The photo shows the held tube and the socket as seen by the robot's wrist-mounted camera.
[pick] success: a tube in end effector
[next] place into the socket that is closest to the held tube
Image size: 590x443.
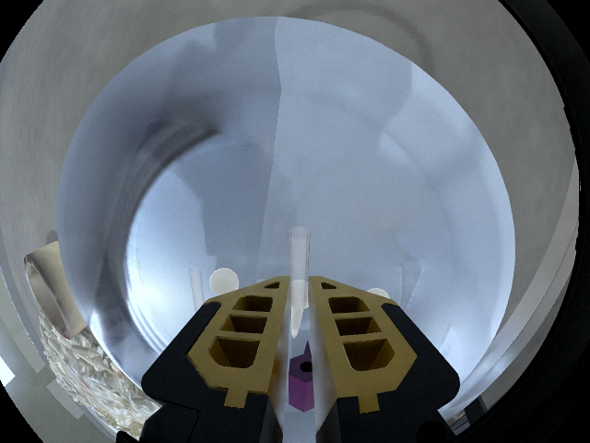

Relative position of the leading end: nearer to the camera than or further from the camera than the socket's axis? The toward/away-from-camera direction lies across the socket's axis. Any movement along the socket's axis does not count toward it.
Further

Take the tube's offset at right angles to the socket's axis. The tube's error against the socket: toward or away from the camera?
Away

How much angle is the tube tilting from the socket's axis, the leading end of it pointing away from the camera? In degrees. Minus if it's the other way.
20

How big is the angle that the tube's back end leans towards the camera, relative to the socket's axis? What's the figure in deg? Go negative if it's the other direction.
20
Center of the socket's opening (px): (307, 366)
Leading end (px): (298, 303)
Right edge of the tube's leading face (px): (306, 304)
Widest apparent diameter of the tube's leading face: 15 px
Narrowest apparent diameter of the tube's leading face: 12 px
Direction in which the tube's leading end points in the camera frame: [0.01, 0.81, 0.59]
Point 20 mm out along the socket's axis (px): (308, 343)

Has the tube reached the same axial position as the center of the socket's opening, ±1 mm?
No
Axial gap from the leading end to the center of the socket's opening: 43.8 mm
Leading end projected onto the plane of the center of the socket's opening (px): (297, 364)
